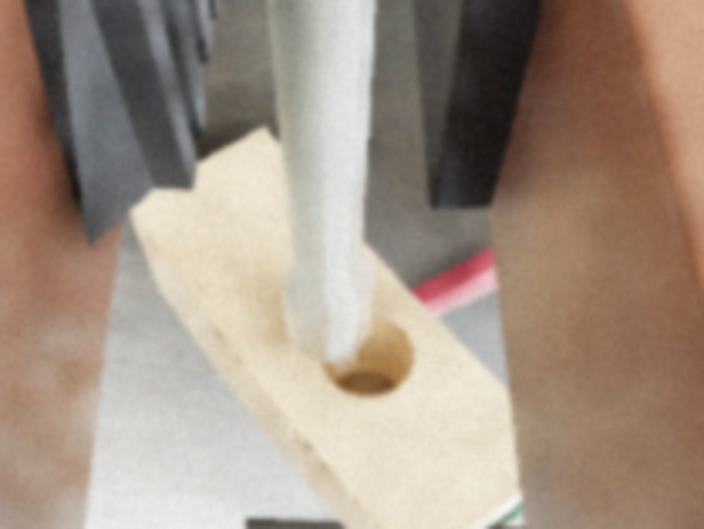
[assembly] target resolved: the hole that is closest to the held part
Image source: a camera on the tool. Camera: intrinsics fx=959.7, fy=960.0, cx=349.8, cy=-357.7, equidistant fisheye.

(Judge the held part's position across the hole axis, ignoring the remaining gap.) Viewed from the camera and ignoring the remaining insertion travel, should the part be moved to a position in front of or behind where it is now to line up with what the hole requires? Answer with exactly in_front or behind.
in_front
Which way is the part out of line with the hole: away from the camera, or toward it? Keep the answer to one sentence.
It is out of line away from the camera.
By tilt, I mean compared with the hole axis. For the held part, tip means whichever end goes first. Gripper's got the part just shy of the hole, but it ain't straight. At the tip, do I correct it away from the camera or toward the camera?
Toward
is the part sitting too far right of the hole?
no
